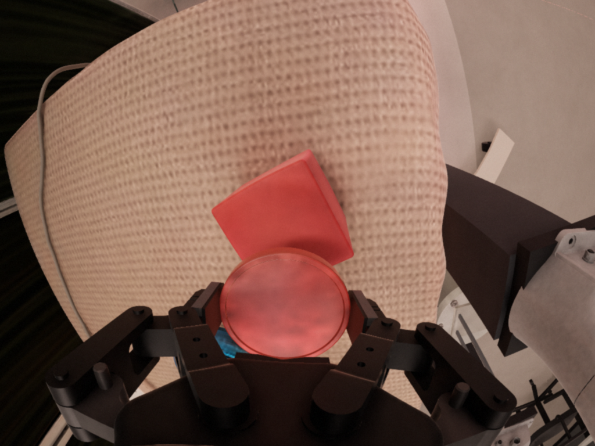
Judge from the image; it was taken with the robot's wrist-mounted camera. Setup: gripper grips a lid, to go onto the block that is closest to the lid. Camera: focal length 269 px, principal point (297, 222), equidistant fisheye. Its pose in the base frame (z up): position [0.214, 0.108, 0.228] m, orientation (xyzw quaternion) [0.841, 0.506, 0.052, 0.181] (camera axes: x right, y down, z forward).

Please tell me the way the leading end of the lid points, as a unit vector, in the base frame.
[0.06, -0.16, -0.99]
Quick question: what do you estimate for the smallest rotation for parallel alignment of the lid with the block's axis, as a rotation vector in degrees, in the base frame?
[9, 4, 0]
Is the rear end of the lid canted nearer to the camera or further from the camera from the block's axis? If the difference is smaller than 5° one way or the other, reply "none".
nearer
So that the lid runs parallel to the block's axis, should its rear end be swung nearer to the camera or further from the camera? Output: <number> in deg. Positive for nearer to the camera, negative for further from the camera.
-9
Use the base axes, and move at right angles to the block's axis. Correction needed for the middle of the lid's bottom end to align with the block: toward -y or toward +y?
+y
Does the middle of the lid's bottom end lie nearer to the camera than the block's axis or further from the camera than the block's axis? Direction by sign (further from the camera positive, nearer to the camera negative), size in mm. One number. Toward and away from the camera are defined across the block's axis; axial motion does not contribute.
24.5
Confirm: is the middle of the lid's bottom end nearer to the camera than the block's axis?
no
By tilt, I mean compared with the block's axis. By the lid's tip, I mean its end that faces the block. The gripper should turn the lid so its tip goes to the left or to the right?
So the tip goes to the right.
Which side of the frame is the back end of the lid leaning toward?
Right
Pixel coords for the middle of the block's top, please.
(280, 233)
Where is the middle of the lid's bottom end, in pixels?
(285, 306)
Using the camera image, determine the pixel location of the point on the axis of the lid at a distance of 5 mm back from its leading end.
(284, 311)
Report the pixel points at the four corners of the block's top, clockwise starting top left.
(208, 210), (302, 156), (355, 257), (264, 294)
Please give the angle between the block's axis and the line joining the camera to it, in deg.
25
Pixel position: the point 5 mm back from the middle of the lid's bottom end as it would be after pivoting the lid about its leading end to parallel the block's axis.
(283, 312)
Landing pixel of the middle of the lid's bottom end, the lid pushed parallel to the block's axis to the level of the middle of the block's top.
(292, 271)
